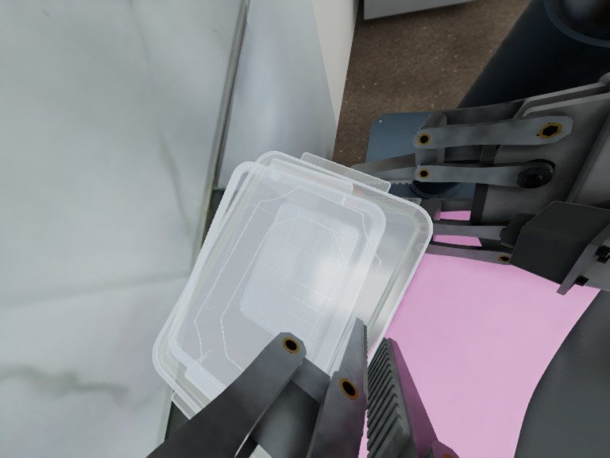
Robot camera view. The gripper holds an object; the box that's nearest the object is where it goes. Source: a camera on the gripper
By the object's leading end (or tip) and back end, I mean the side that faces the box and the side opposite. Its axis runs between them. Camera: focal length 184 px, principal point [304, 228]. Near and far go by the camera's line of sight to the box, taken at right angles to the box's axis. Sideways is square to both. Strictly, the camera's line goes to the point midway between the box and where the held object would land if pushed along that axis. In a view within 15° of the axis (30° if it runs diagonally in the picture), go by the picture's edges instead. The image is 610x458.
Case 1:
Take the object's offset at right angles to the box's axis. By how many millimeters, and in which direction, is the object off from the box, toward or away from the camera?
21.2 mm toward the camera
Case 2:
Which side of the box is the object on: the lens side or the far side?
the lens side
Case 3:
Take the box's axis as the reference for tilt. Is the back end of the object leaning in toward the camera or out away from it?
toward
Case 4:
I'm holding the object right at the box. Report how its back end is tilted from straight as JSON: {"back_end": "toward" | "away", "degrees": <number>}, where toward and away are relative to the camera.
{"back_end": "toward", "degrees": 5}
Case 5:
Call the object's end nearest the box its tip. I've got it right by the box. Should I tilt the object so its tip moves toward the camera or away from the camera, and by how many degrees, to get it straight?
Tip toward the camera, 5°
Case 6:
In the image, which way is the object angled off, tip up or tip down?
Tip down
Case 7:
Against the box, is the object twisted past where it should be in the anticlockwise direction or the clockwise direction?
clockwise
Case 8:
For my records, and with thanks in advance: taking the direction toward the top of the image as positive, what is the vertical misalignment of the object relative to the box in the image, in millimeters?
-9.8 mm
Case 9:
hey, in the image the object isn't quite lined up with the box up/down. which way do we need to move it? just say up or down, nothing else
up
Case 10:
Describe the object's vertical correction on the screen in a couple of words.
Move it up
